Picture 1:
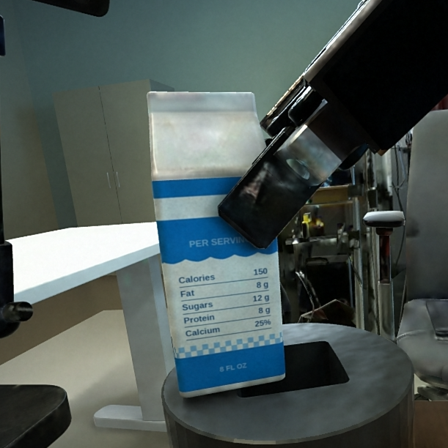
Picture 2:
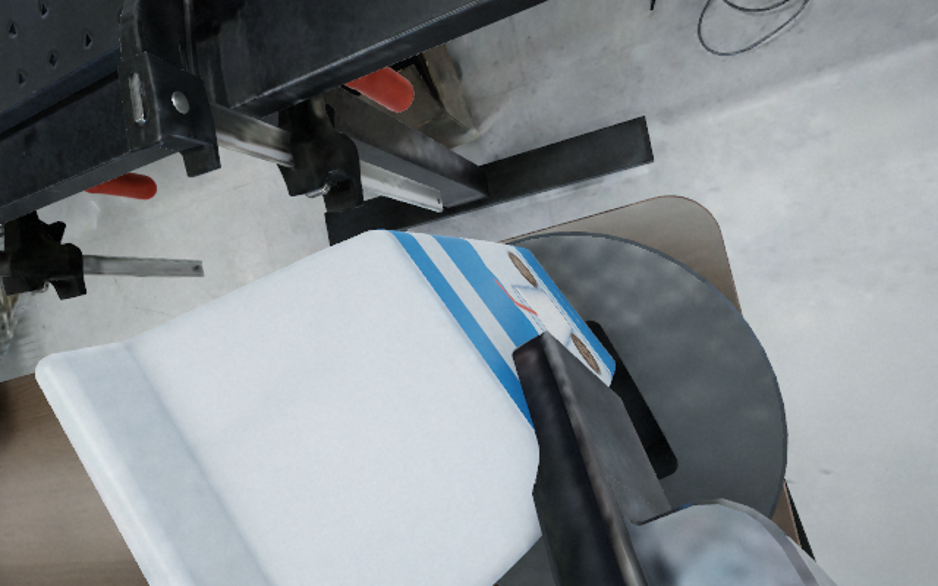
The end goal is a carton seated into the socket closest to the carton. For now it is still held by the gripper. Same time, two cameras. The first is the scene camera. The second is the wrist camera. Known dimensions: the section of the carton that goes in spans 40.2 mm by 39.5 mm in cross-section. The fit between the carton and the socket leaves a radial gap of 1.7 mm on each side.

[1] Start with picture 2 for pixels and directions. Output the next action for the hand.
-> Roll the carton 7.8° clockwise, as seen from its rear end. Move the carton 13.0 mm right and 20.5 mm toward the bottom of the picture. Then slide it straight in.
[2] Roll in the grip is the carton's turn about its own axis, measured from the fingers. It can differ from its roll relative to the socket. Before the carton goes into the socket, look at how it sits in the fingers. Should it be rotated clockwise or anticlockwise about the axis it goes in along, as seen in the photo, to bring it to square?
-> It should be rotated clockwise.
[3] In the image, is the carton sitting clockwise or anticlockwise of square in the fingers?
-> anticlockwise
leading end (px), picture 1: (229, 368)
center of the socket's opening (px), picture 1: (288, 365)
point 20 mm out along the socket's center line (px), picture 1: (284, 320)
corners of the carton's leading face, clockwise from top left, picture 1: (179, 357), (266, 343), (287, 380), (179, 400)
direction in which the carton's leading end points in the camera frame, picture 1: [0.05, 0.97, 0.22]
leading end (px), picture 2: (514, 347)
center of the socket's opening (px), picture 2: (565, 425)
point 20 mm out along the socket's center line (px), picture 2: (549, 449)
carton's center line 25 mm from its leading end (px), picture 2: (485, 364)
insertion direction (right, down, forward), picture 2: [0.35, -0.04, 0.93]
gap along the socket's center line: 2.8 mm
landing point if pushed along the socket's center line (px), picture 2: (517, 345)
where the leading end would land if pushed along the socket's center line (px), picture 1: (229, 374)
